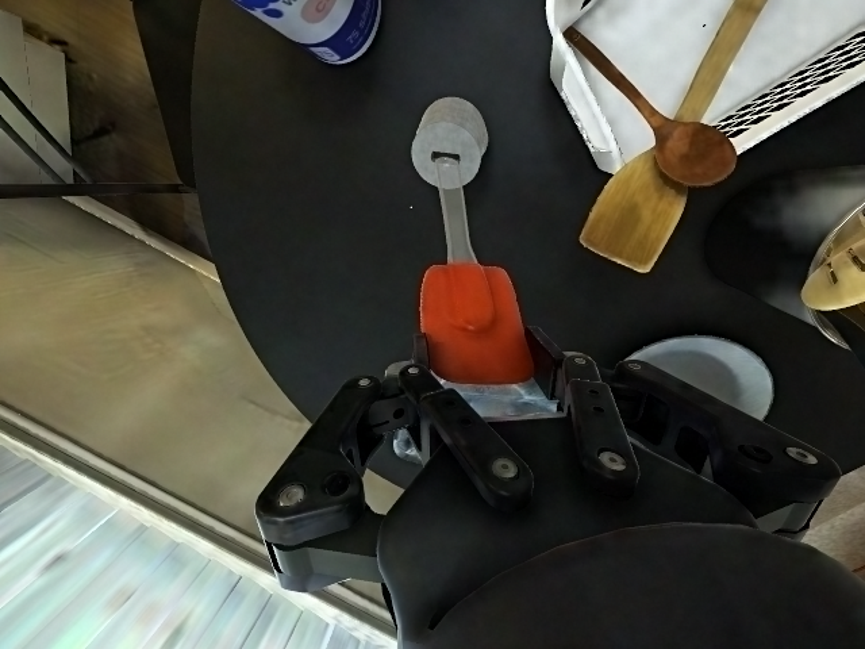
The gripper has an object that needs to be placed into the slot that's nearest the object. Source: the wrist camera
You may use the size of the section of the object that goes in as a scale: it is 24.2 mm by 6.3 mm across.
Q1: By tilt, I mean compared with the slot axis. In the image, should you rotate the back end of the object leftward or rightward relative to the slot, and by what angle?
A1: Leftward, 11°

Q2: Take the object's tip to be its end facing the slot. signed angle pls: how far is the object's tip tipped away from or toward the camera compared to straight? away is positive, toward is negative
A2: +14°

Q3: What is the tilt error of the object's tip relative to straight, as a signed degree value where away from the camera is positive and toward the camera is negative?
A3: +14°

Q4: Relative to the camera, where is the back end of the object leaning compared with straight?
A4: Toward the camera
